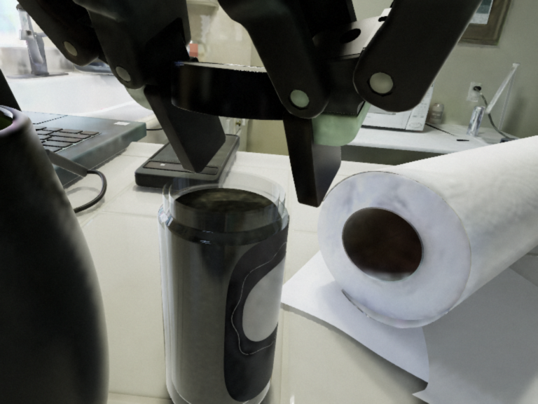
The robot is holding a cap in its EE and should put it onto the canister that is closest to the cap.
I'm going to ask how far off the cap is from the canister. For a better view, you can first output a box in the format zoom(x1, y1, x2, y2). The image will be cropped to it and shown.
zoom(70, 10, 350, 290)
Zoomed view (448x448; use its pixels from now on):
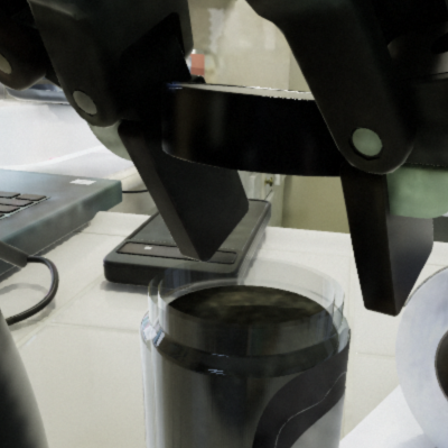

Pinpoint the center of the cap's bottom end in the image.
(279, 156)

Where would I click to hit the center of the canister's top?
(247, 311)

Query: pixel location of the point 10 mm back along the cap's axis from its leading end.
(282, 102)

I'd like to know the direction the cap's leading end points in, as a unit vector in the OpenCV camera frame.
[-0.09, 0.92, 0.38]

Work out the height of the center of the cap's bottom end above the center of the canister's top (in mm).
31 mm

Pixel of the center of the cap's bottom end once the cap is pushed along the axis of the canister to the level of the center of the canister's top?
(272, 300)

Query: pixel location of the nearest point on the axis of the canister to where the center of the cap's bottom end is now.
(252, 159)

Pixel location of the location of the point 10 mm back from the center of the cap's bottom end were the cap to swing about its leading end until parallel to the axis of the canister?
(282, 102)

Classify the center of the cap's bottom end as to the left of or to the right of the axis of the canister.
right

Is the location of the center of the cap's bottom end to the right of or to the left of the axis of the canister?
right

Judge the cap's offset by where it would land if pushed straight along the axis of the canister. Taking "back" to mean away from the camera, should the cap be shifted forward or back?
forward

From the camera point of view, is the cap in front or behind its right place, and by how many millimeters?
Behind, 7 mm

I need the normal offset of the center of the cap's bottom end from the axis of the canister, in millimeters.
8 mm
